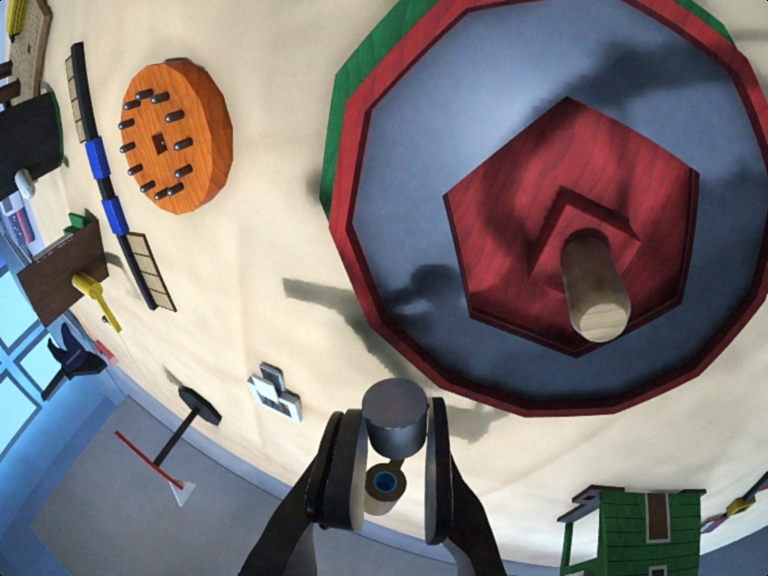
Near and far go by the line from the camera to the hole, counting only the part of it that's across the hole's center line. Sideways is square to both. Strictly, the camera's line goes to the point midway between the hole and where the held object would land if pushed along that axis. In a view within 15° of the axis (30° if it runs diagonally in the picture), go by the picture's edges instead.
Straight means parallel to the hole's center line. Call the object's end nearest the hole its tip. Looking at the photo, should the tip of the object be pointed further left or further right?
It should be pointed further left.
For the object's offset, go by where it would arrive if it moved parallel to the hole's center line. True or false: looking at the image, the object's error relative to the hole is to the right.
True
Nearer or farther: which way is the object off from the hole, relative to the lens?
Nearer
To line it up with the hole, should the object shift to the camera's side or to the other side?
the other side
